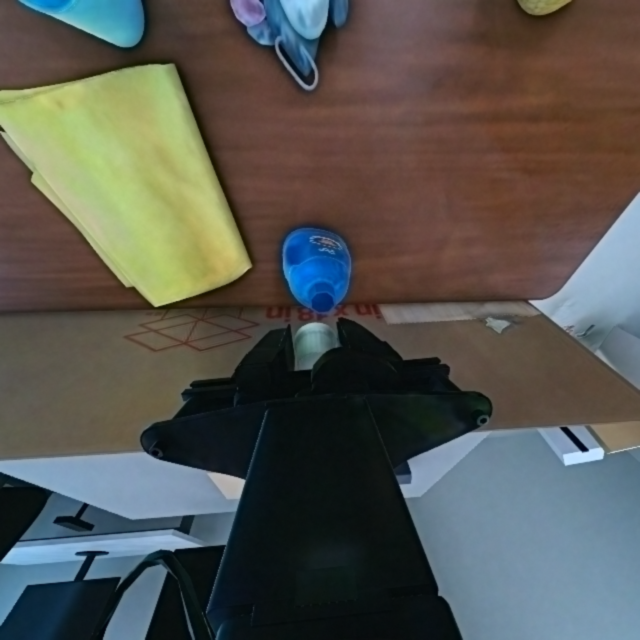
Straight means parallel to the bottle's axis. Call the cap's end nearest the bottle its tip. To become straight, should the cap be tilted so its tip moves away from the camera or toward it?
It should be tilted so its tip moves toward the camera.
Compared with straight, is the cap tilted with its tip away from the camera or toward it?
It's tilted with its tip away from the camera.
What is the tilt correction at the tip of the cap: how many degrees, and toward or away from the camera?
5° toward the camera
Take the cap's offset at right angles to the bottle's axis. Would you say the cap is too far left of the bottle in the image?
Yes
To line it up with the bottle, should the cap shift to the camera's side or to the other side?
the camera's side
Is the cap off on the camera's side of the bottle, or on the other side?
the other side
